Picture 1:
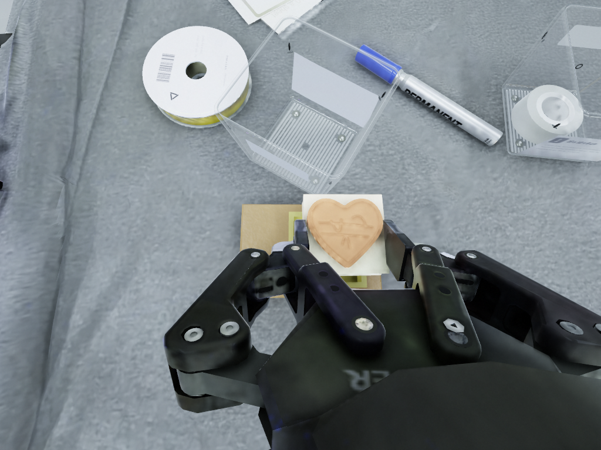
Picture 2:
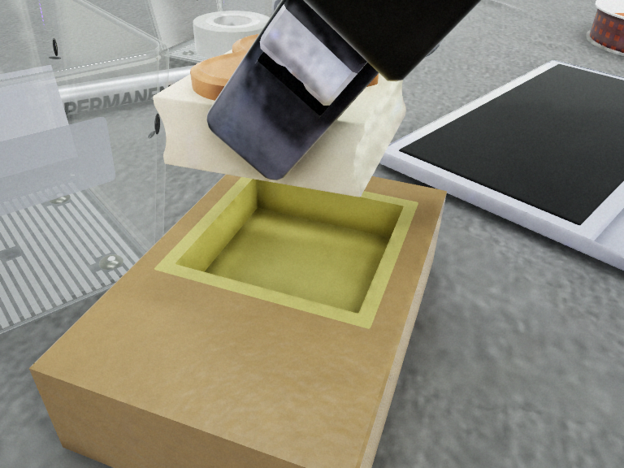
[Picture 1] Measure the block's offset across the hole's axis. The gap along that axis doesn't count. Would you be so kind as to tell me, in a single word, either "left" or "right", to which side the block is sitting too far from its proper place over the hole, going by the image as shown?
right
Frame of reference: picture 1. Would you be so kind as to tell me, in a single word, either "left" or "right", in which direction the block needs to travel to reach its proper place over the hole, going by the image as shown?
left
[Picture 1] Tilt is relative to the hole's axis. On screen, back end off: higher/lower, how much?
Higher, 2°
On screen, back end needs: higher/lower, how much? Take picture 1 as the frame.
Lower, 2°
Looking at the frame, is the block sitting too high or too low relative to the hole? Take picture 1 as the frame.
Too high
